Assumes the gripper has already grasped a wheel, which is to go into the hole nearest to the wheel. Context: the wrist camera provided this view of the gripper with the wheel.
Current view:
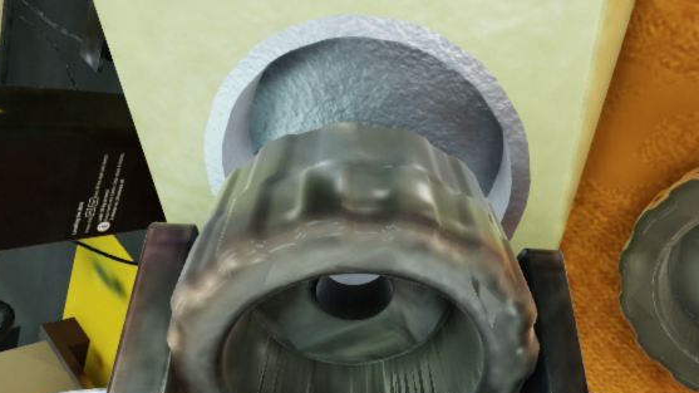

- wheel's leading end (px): [354, 257]
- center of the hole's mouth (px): [364, 186]
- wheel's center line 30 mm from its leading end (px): [355, 373]
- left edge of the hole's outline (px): [222, 148]
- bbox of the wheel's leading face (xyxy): [204, 121, 496, 355]
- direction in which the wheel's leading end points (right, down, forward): [-0.06, -0.56, 0.83]
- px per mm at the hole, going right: 4.5
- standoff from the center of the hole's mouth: 15 mm
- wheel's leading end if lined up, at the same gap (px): [353, 224]
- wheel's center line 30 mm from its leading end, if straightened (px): [325, 374]
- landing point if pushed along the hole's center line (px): [364, 217]
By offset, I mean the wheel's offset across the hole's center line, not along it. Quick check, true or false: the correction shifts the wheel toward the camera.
True
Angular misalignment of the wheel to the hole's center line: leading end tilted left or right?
left
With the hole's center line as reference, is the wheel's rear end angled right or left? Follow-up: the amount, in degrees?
right, 9 degrees
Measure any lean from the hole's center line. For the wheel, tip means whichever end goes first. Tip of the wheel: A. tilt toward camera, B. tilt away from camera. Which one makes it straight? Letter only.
A
